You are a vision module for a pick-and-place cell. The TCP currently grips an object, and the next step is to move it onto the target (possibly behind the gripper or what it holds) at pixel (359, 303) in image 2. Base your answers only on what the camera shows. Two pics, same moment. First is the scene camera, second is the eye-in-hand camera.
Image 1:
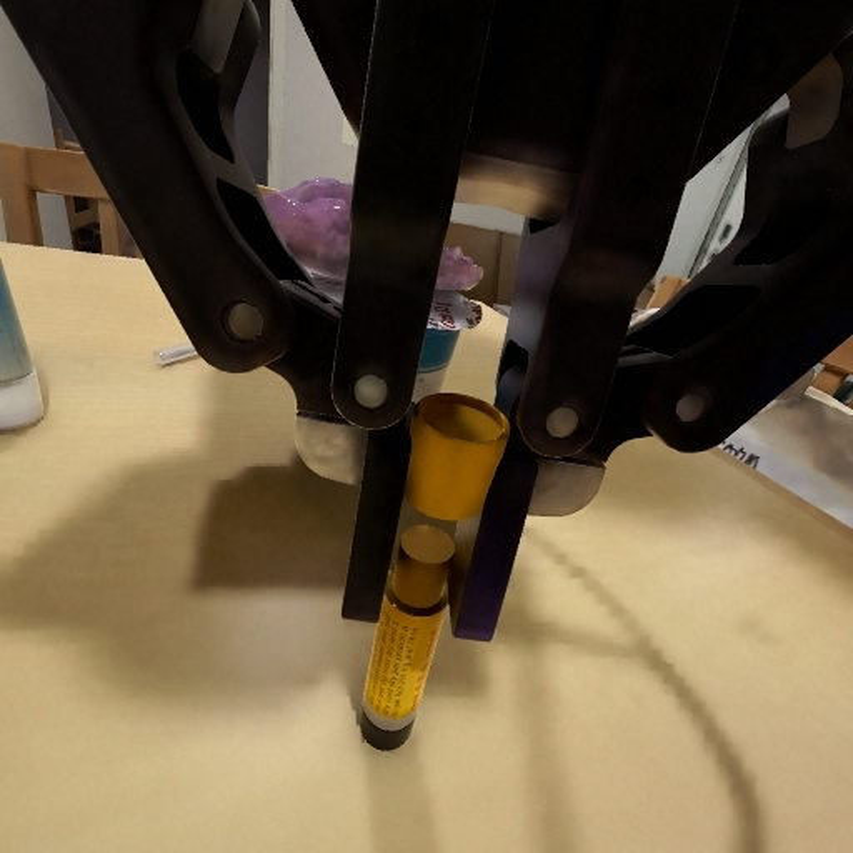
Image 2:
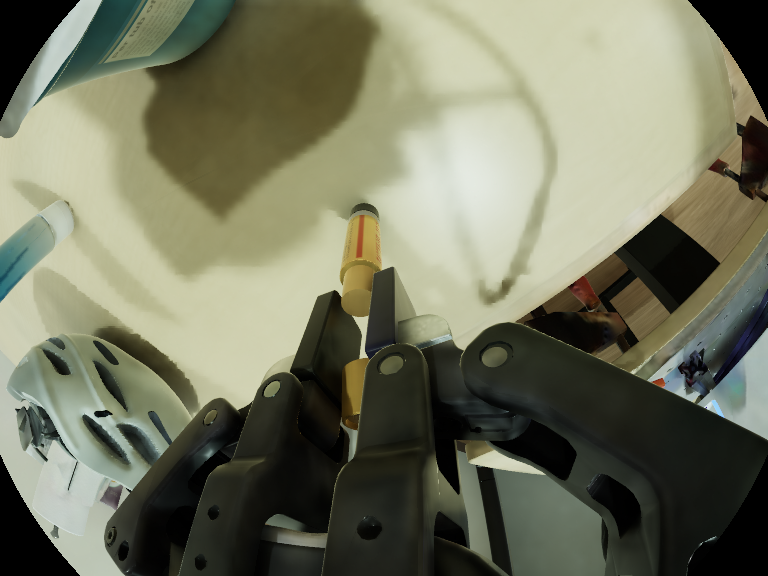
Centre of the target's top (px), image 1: [427, 543]
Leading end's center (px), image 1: [443, 490]
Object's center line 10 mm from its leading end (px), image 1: [455, 443]
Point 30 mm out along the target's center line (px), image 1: [457, 417]
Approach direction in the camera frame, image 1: [-0.18, 0.88, 0.44]
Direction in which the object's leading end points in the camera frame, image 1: [-0.18, 0.83, 0.52]
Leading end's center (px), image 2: [369, 371]
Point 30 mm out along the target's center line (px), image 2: [357, 387]
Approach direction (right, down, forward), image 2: [-0.04, -0.62, 0.78]
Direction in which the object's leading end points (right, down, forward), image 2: [-0.07, -0.68, 0.73]
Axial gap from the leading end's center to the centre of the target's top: 19.7 mm
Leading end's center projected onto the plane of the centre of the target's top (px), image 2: [369, 321]
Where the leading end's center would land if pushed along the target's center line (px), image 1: [423, 572]
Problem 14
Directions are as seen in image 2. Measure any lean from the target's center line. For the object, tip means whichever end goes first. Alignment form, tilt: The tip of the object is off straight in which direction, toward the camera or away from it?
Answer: The tip is off straight by 4.6° toward the camera.
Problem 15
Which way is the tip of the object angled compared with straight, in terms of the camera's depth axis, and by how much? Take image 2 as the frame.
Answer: Toward the camera, 4.6°
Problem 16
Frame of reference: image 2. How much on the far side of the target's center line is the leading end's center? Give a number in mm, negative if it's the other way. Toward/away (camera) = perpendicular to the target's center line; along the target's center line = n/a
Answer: +7.9
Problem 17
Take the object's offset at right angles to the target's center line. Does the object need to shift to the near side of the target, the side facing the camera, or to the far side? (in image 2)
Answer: near
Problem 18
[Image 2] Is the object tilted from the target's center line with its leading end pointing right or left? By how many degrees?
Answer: 2.5 deg left
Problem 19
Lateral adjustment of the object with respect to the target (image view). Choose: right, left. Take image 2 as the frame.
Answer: Left
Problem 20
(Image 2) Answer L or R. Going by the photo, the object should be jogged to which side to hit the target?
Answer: L
